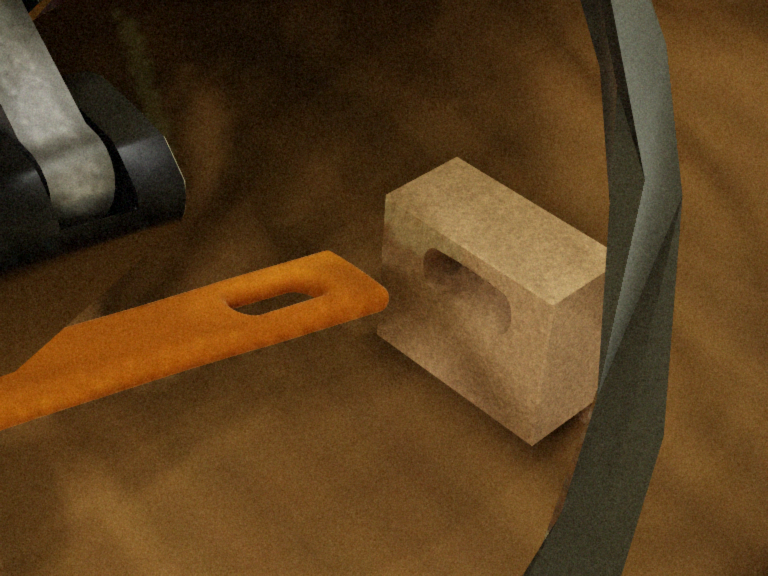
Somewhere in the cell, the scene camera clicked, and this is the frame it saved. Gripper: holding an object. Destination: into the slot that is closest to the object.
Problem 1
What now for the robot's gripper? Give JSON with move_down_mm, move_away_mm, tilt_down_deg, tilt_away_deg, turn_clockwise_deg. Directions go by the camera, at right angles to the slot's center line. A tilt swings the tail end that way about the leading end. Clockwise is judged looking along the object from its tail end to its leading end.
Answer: {"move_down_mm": 15.2, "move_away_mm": -11.6, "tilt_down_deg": 9, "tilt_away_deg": 13, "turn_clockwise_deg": 0}

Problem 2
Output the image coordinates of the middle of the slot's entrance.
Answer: (466, 289)

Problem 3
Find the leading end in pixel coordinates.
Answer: (359, 278)

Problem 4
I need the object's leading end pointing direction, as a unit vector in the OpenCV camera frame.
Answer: [0.67, -0.20, 0.72]

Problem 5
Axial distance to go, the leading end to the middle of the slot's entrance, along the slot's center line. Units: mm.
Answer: 16.8 mm
